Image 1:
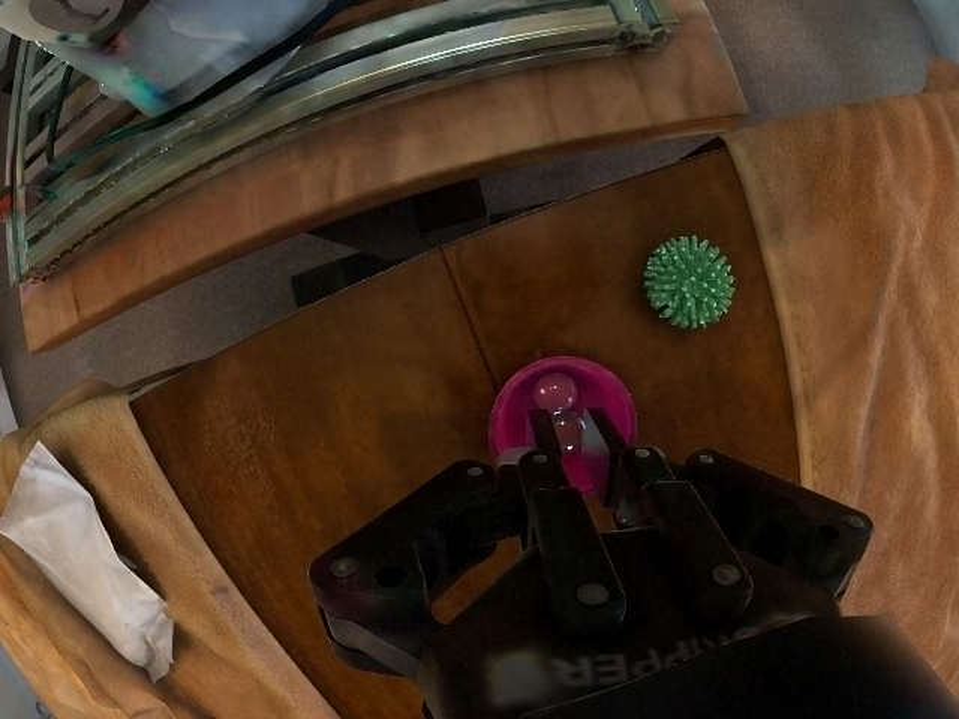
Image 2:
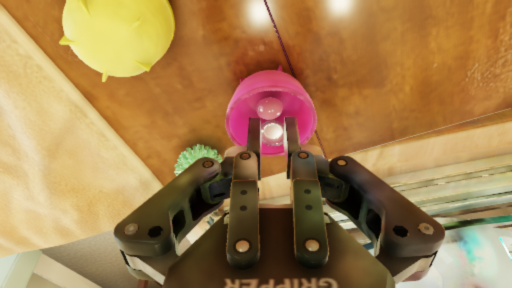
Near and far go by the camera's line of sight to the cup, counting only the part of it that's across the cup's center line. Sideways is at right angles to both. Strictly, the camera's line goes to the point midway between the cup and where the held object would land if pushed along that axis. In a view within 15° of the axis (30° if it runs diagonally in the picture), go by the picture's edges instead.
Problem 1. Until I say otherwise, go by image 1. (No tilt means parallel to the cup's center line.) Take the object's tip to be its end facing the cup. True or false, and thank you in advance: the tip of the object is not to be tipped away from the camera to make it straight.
False

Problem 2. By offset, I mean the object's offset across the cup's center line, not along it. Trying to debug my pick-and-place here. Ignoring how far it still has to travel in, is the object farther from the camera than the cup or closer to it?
Closer

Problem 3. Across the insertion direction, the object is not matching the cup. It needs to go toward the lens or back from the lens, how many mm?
Back from the lens, 3 mm.
